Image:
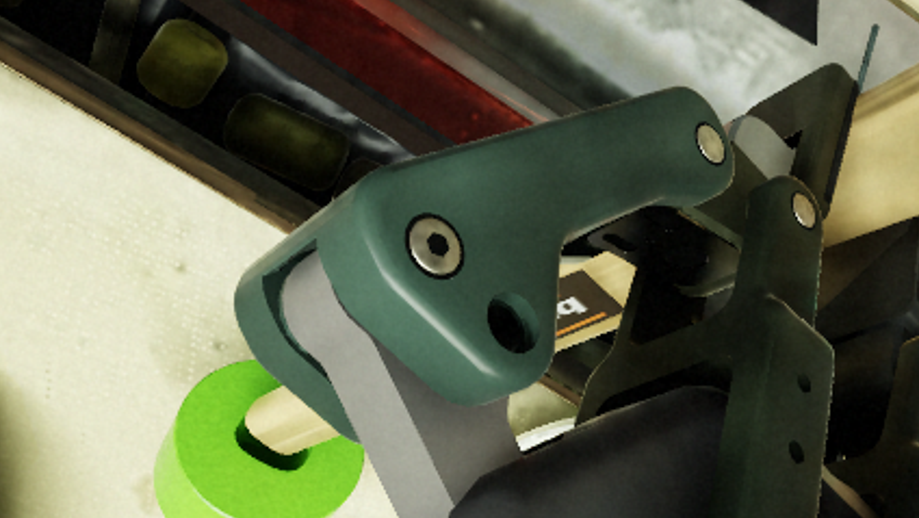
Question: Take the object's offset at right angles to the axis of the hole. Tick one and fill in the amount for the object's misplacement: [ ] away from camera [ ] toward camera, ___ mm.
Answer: Away from camera, 1.7 mm
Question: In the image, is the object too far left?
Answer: Yes
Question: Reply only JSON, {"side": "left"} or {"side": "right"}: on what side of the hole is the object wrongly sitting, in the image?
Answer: {"side": "left"}
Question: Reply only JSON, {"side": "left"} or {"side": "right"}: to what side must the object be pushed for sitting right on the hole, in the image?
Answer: {"side": "right"}
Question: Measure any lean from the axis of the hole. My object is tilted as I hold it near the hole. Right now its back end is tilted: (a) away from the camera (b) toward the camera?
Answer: b
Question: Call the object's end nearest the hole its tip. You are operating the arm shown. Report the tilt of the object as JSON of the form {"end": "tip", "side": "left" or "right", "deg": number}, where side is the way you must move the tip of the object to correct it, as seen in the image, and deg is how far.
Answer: {"end": "tip", "side": "right", "deg": 14.6}
